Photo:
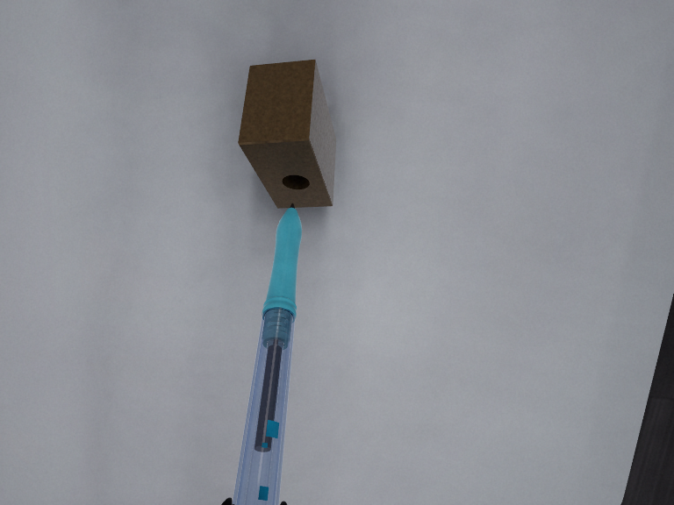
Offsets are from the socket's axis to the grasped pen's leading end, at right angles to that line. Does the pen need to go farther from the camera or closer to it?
Farther from the camera, by 2.1 mm.

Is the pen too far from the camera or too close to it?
Too close to the camera, by 2.1 mm.

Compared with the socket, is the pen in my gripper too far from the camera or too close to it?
It's too close to the camera.

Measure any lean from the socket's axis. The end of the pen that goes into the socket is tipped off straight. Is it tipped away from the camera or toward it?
away

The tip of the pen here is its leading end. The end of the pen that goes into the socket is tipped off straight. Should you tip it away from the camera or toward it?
toward
